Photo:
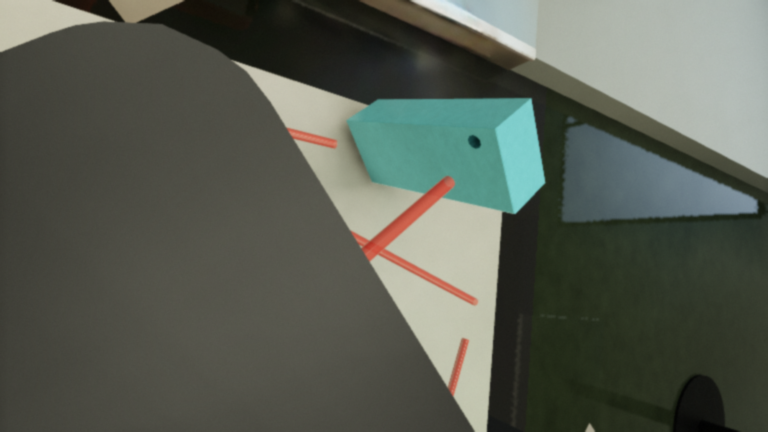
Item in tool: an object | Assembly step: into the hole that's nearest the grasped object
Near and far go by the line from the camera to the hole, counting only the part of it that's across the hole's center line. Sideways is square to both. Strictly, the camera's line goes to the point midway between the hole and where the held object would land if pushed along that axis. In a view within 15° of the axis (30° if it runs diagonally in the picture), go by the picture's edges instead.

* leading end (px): [449, 181]
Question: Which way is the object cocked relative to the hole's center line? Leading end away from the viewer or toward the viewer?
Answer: away
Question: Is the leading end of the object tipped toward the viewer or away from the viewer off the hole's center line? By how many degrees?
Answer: away, 5.5 degrees
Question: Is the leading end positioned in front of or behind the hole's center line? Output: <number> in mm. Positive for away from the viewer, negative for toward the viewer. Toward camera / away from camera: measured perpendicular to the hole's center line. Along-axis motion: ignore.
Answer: -3.4
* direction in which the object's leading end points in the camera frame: [0.65, -0.54, 0.53]
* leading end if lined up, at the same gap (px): [436, 174]
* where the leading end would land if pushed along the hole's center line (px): [487, 148]
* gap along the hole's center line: 27.0 mm
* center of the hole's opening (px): [474, 142]
